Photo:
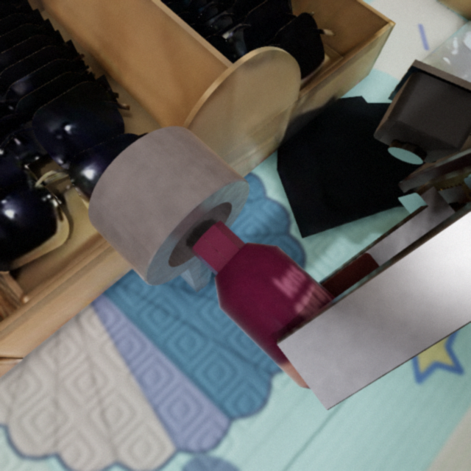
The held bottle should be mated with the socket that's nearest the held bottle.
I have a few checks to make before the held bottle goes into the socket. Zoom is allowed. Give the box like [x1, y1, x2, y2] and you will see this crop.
[120, 120, 360, 360]
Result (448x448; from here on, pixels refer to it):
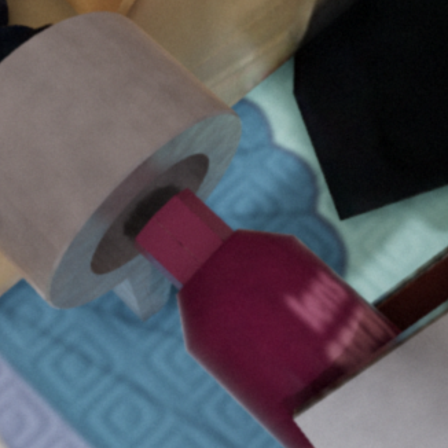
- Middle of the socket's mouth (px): (152, 215)
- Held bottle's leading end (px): (160, 217)
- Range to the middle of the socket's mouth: 13.1 cm
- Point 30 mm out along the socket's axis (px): (258, 318)
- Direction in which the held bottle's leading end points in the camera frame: [-0.73, -0.68, 0.08]
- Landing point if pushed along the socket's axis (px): (151, 209)
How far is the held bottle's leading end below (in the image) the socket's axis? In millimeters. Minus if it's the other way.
-0.9
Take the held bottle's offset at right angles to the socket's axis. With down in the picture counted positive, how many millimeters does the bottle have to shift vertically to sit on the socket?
0.9 mm
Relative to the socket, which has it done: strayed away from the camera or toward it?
toward
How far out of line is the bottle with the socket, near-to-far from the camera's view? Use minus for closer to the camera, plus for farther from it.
-3.4 mm
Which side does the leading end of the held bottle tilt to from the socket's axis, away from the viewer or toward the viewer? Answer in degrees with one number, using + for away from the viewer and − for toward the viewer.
-8
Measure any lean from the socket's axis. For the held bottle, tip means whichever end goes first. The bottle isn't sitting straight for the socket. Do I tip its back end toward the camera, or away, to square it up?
Toward
